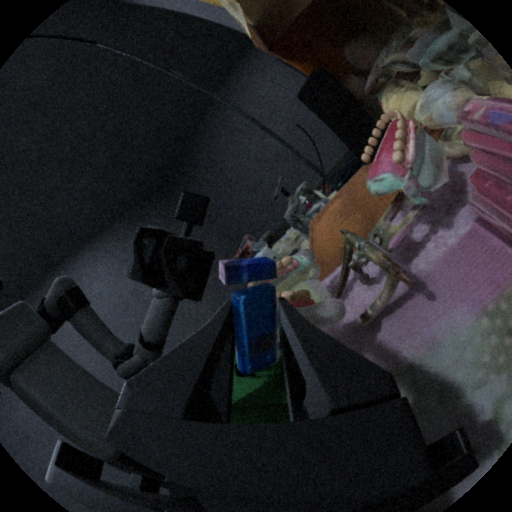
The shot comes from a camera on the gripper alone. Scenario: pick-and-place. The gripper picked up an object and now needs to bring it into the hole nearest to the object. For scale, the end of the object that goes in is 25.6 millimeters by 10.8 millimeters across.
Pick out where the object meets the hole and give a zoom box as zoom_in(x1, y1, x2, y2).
zoom_in(180, 260, 360, 440)
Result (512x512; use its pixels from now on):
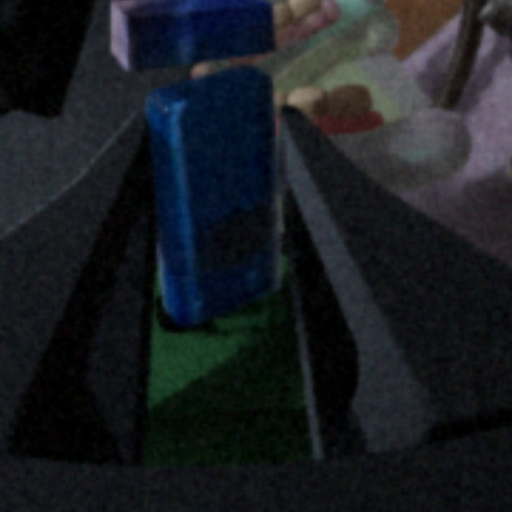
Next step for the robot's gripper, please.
Turn the object 24° clockwise, as seen from its tail end. Then slide it straight in.
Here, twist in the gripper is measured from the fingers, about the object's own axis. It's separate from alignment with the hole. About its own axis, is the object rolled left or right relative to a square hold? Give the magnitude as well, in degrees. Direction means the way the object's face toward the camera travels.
right, 31°
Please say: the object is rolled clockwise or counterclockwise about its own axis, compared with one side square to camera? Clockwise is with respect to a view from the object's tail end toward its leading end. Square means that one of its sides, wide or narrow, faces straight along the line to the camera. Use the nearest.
counterclockwise
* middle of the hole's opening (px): (220, 308)
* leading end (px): (221, 301)
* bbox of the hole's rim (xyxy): [155, 285, 286, 332]
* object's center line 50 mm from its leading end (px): (230, 90)
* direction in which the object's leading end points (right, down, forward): [-0.03, 0.97, 0.25]
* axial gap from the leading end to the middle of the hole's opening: 2 mm
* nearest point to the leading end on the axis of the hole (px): (221, 301)
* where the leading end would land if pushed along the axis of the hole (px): (221, 308)
